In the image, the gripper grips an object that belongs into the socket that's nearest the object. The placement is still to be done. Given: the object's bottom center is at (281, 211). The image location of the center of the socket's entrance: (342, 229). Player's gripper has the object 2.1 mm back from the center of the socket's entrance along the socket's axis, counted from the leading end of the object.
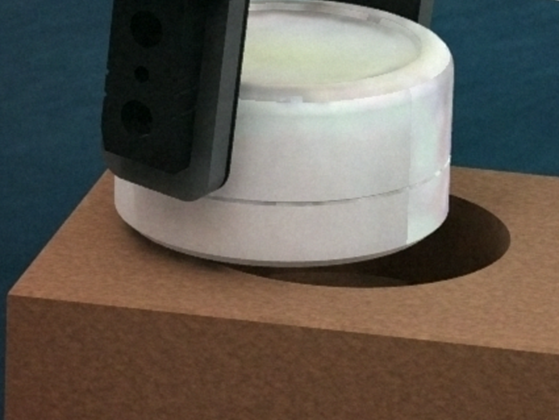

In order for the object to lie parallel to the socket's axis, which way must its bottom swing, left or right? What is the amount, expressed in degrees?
Left, 1 degree

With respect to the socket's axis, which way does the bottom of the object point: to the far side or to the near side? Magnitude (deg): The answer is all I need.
Far side, 1 degree

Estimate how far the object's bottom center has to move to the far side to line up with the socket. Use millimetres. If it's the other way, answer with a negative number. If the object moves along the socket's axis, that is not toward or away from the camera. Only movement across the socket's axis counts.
-2

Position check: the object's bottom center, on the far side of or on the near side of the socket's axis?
Far side

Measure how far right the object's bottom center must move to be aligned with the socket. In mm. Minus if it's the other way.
11

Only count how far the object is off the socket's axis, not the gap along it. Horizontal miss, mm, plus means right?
-11 mm
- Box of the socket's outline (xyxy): [173, 175, 509, 287]
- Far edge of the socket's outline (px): (343, 176)
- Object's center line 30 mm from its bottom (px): (285, 51)
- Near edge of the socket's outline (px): (341, 287)
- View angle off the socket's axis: 71 degrees
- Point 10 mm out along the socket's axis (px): (345, 176)
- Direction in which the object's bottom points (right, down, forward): [-0.04, 0.94, 0.33]
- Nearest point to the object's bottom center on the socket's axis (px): (343, 218)
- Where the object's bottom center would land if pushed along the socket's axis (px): (281, 222)
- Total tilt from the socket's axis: 2 degrees
